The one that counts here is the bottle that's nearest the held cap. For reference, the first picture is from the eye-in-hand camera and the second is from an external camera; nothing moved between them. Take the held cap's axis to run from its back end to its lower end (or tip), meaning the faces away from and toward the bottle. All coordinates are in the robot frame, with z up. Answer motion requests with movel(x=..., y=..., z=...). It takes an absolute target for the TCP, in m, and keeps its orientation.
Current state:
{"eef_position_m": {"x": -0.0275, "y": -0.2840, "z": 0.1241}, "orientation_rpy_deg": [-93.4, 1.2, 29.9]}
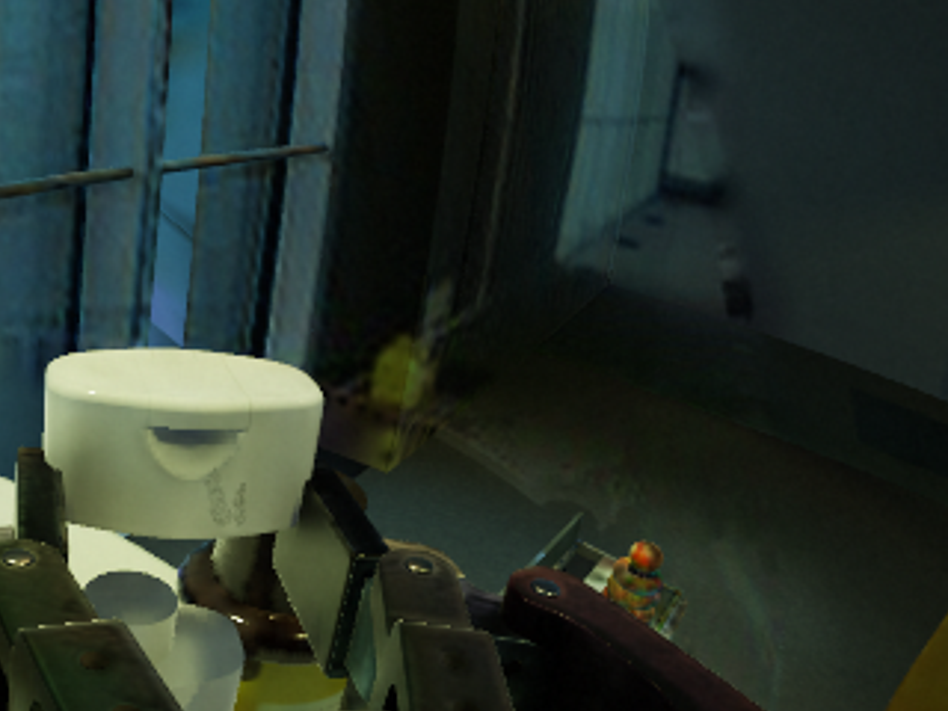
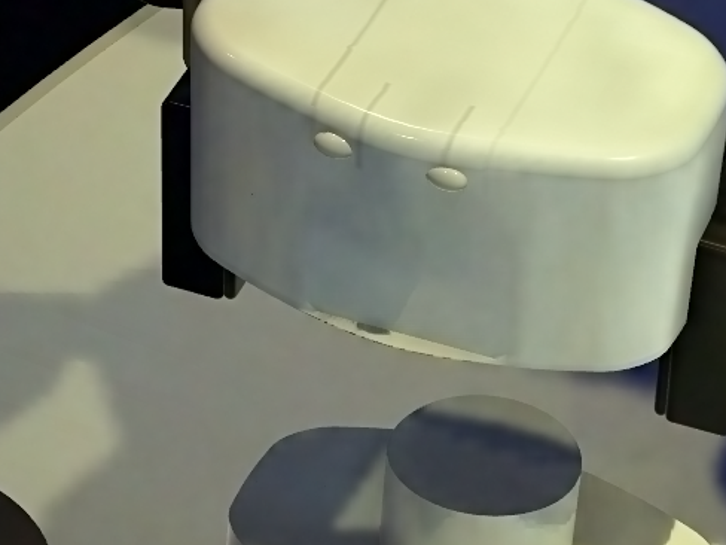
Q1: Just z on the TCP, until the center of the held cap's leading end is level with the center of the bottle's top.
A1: movel(x=-0.0275, y=-0.2840, z=0.1030)

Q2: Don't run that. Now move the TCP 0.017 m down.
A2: movel(x=-0.0275, y=-0.2840, z=0.1071)

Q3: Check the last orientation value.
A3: [-93.4, 1.2, 29.9]
